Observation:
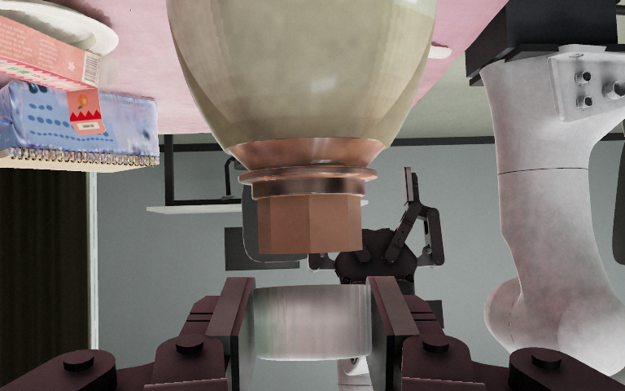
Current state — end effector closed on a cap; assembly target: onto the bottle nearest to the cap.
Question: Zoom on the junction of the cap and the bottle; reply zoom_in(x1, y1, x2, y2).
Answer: zoom_in(220, 200, 390, 370)
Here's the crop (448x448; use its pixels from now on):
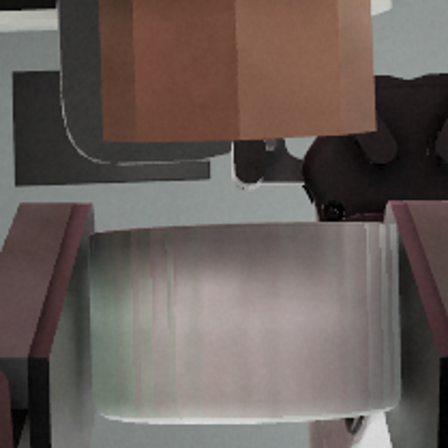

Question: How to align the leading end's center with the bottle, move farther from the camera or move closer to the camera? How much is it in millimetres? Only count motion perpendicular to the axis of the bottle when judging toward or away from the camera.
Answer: Hard to tell from this view: probably between 26 mm closer and 0 mm. I'd look again from closer, or from another side.

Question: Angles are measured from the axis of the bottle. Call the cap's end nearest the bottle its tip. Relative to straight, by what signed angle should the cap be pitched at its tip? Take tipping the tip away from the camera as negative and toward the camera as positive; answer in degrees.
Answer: +7°

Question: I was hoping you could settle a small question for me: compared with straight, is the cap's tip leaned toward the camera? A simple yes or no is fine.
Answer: No
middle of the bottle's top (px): x=240, y=136
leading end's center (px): x=243, y=229
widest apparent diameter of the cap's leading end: 310 px
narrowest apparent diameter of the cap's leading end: 14 px
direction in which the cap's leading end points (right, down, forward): [-0.03, -0.98, 0.19]
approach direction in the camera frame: [-0.03, -1.00, 0.06]
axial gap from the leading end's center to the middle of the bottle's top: 9 mm
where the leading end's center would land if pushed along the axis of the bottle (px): x=240, y=132
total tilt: 7°
